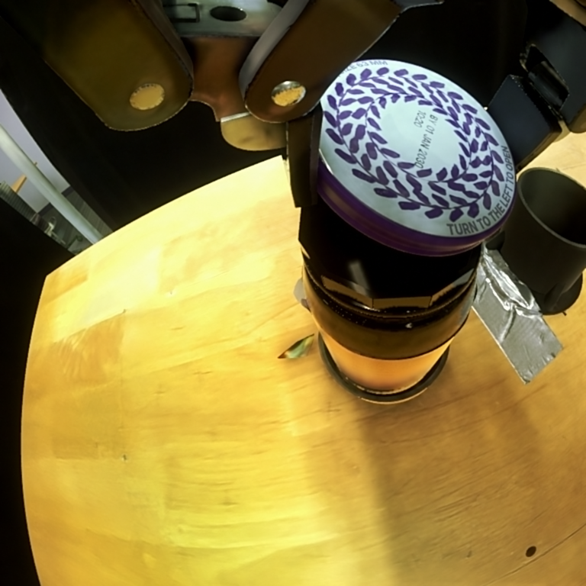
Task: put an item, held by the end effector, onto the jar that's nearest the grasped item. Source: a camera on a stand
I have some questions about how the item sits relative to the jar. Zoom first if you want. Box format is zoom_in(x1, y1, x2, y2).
zoom_in(250, 0, 580, 330)
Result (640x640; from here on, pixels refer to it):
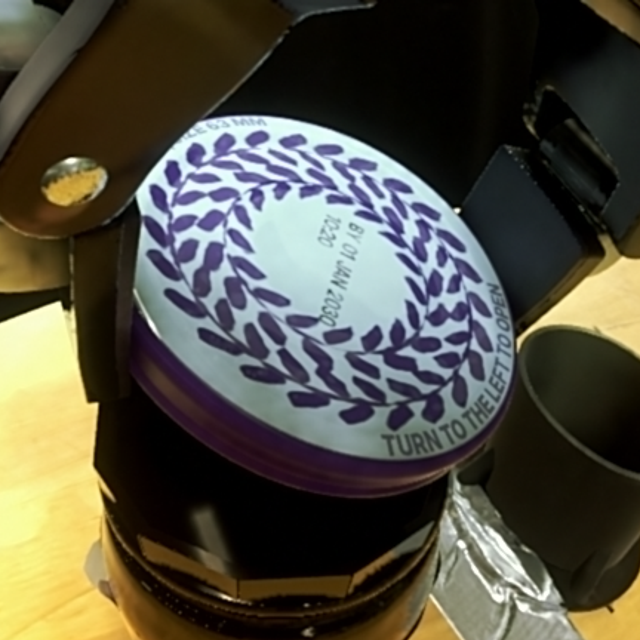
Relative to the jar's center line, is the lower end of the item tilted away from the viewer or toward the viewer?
Away
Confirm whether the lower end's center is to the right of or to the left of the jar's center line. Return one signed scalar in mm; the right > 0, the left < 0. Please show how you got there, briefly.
Lower end at [313, 288], jar at [273, 413]
Gap along the axis ≈ 15.9 mm
Pushed straight on, it lands at [311, 364]
Its miss has a component of 35.8 px to the right
Scale that way ≈ 6.01 px/mm
Offset = 35.8 / 6.01 = 6.0 mm
=> +6.0
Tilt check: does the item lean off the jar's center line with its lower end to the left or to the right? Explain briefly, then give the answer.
Lower end at [313, 288]
10 mm back along its center line: [338, 248]
If it were straight, that would be at [314, 232]
The difference has a component of 23.0 px to the right
At about 7.1 px/mm, that's 23.0 / 7.1 = 3.2 mm
Its tail end leans asin(3.2 / 10) = 19° that way, so its lower end points to the left
=> Left
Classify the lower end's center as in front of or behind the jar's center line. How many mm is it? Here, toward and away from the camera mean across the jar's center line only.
12.2 mm behind
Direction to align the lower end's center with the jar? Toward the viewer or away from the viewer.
Toward
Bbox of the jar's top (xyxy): [93, 303, 455, 579]
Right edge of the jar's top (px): [456, 432]
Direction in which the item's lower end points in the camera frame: [0.00, 0.15, 0.99]
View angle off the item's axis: 44°
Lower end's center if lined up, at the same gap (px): [273, 335]
